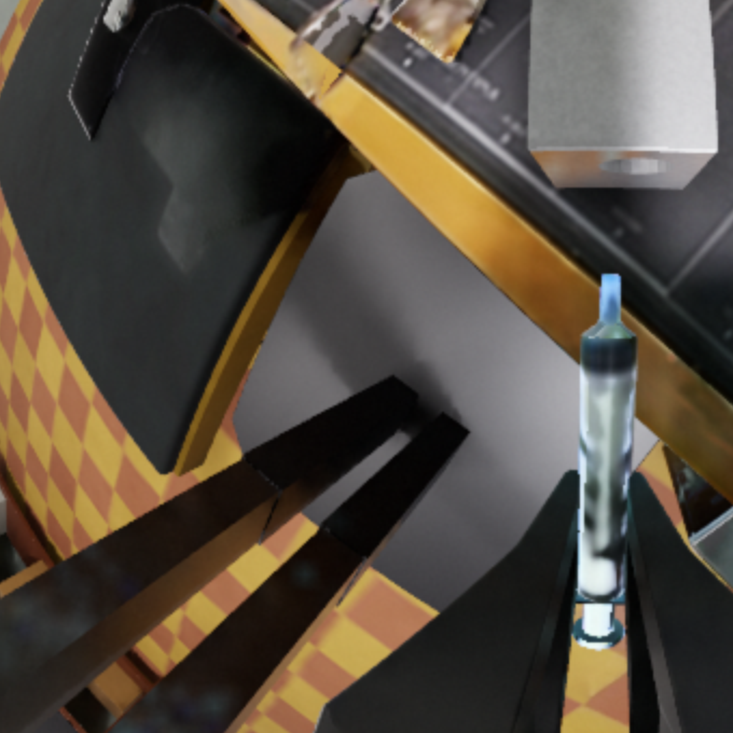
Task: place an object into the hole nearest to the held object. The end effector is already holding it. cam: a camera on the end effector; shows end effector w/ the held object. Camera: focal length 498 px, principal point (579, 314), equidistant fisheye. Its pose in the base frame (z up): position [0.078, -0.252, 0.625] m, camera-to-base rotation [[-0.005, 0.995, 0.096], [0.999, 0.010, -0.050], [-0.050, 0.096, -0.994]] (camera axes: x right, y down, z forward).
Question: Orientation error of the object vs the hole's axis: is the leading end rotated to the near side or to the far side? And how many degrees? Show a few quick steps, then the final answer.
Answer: If it were straight, the object would be seen about 91° from end-on
It's seen about 91° from end-on
Its rear end leans 91 - 91 = 0°
Final answer: 0 degrees
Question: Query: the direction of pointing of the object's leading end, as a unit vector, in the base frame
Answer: [-1.00, 0.01, 0.00]
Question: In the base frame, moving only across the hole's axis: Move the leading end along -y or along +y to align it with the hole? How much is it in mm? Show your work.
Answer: Move right ≈ 5.1 mm, along [0.00, 1.00, 0.04]
Move to the far side ≈ 0.3 mm, along [0.00, 0.04, -1.00]
y: 5.1 × 1.0 + 0.3 × 0.04 = 5.1 mm
Final answer: +y, 5.1 mm
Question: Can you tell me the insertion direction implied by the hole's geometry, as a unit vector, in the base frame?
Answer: [-1.00, 0.00, 0.00]
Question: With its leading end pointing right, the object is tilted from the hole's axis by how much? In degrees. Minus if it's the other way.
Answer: 1
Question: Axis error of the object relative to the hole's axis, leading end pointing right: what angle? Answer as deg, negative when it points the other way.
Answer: 1
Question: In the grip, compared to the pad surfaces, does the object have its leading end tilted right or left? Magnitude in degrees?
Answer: 0 degrees
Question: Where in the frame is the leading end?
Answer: (610, 273)
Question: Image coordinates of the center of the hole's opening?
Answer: (637, 166)
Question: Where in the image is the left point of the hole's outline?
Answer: (598, 166)
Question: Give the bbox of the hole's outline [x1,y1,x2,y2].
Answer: [598, 158, 676, 173]
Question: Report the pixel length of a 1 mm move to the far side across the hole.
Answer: 1.0
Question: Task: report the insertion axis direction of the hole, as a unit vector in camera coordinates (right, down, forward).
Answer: [0.01, -1.00, -0.10]
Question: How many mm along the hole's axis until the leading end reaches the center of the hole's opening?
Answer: 21.4 mm
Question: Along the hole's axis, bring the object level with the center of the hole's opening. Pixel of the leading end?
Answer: (611, 166)
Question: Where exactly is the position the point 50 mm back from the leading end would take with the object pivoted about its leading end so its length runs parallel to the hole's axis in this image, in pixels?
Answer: (606, 508)
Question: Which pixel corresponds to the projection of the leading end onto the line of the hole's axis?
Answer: (637, 274)
